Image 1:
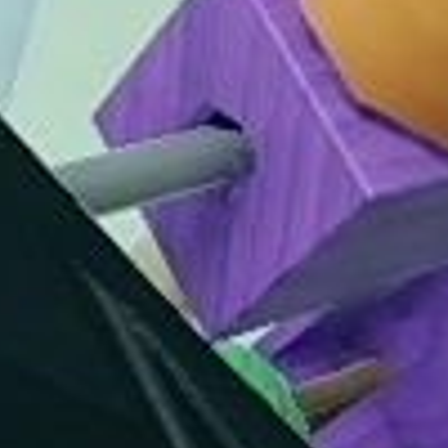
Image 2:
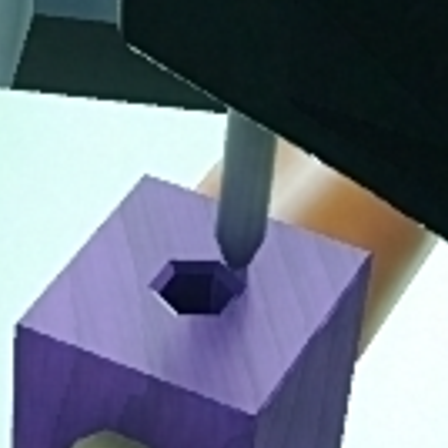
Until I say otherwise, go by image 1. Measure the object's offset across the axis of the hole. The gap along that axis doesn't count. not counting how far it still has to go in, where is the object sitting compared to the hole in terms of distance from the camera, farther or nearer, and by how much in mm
nearer, 4.4 mm
